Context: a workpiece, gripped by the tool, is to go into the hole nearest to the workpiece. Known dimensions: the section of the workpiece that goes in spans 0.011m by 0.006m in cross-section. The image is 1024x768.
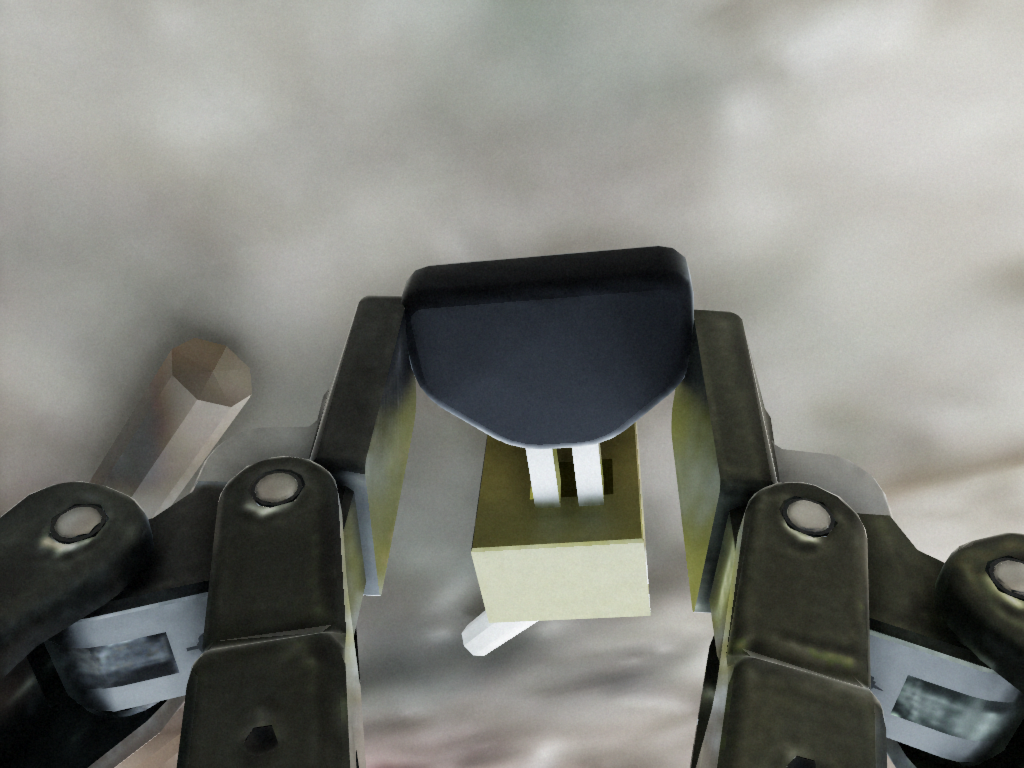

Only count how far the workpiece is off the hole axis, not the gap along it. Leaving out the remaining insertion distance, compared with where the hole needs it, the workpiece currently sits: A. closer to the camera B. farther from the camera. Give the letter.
A
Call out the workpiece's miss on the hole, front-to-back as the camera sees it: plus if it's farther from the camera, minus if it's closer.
-4.8 mm
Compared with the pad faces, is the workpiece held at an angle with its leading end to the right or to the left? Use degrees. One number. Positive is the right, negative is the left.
+9
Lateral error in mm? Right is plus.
-0.7 mm
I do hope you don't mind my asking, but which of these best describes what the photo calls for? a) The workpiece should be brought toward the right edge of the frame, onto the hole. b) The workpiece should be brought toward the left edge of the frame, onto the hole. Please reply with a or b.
a
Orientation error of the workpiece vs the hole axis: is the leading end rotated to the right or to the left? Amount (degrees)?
1 deg left
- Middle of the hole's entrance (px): [571, 478]
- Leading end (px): [569, 493]
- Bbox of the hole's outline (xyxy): [529, 458, 613, 499]
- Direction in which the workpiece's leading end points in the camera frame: [0.13, 0.80, 0.59]
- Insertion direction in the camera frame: [0.15, 0.80, 0.58]
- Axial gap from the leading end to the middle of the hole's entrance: 1.1 mm
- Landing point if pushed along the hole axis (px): [570, 498]
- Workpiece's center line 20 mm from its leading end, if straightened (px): [554, 396]
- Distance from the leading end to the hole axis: 4.8 mm
